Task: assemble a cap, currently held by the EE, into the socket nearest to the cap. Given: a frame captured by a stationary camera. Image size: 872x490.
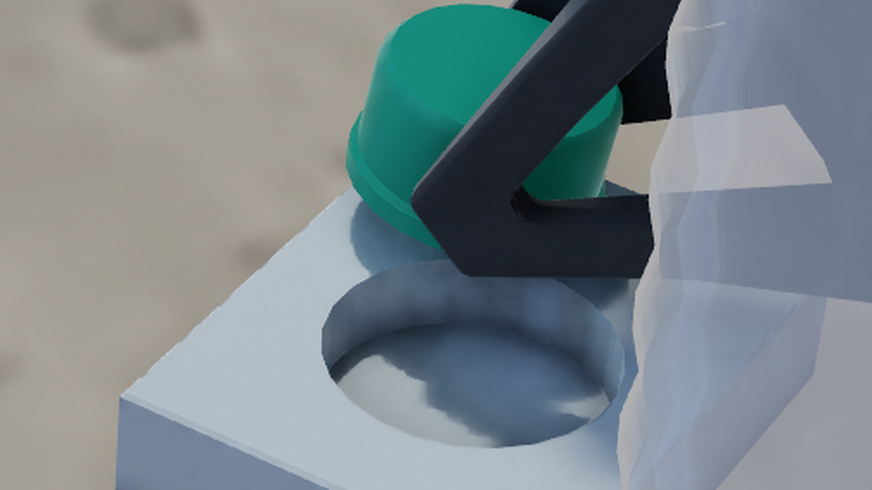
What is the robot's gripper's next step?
Tilt the cap's top 7.6° left, pivoting on its lower end. Move the cap 2.6 mm right and 28.1 mm toward the camera. Then push it straight in.
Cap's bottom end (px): (473, 179)
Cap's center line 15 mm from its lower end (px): (497, 93)
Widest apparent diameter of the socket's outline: 306 px
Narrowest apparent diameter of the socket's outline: 187 px
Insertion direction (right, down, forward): [-0.09, 0.80, 0.60]
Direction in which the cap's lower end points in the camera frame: [-0.22, 0.78, 0.59]
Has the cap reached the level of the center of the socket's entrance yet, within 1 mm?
No
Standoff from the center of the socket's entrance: 8.4 mm
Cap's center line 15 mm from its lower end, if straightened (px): (483, 91)
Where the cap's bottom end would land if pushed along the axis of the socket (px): (468, 228)
